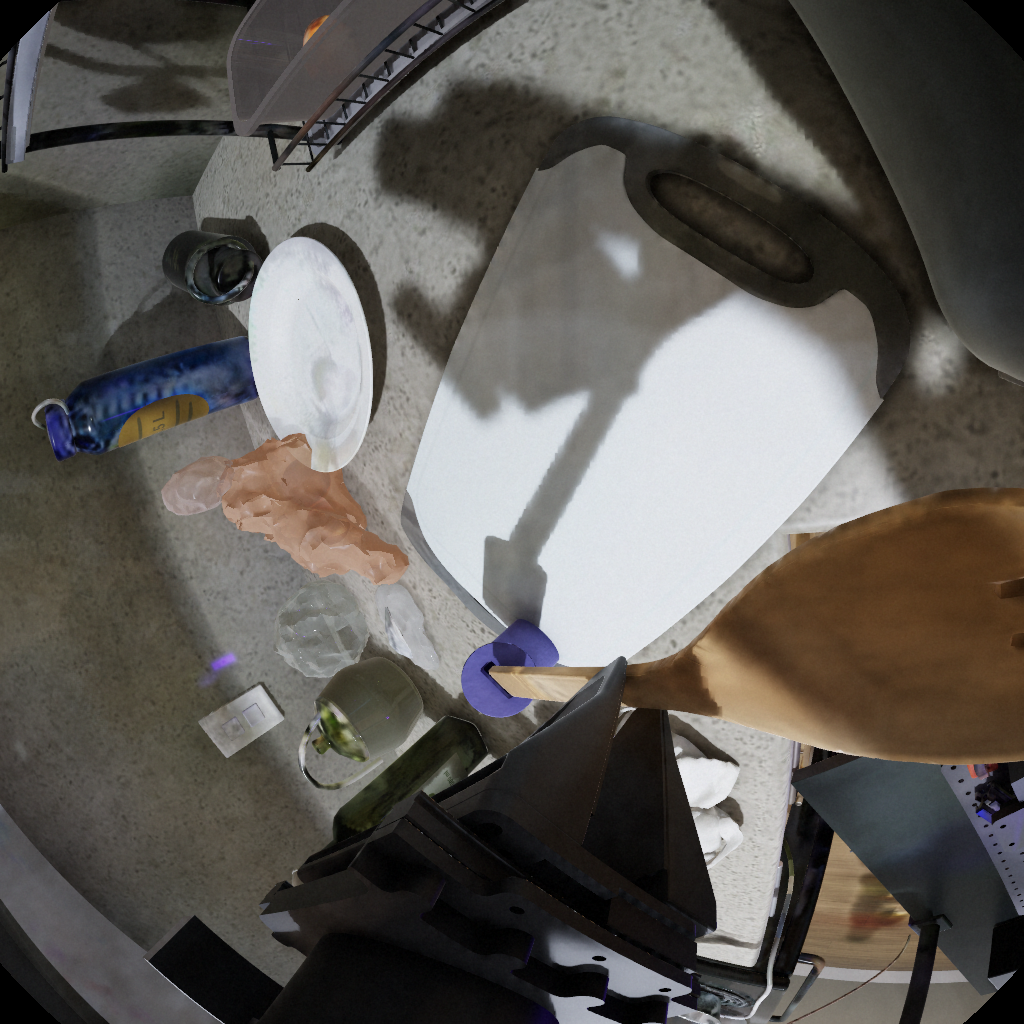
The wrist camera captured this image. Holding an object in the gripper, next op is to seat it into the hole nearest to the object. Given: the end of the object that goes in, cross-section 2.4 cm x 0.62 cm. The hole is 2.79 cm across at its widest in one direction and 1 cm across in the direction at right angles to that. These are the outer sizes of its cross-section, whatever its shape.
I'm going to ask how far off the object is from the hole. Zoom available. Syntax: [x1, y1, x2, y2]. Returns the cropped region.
[440, 640, 540, 740]
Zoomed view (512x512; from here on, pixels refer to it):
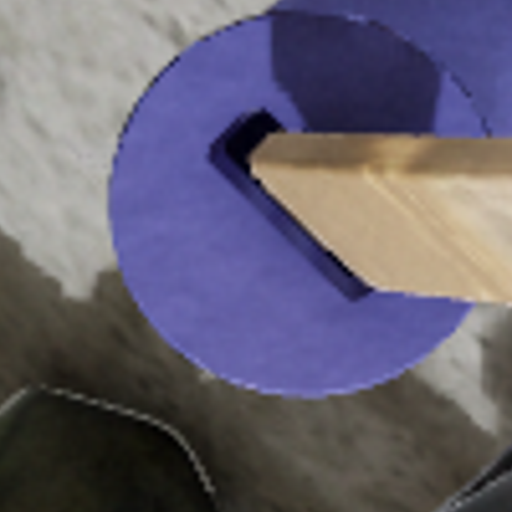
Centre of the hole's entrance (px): (305, 203)
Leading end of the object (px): (319, 210)
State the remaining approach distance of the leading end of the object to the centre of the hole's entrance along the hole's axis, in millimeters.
Can't tell exactly from nearly end-on: roughly 0 to 21 mm. A look from the side would settle it.
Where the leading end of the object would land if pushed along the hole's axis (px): (320, 208)
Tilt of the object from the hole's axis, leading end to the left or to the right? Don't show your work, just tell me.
Left
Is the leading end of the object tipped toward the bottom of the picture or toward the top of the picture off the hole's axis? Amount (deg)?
Down, 1°
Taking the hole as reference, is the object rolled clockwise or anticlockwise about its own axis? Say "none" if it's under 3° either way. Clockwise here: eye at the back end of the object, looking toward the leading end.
none
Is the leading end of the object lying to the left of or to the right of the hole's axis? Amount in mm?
Right, 2 mm
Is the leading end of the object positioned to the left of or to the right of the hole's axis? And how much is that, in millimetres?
Right, 2 mm
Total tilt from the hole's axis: 16°
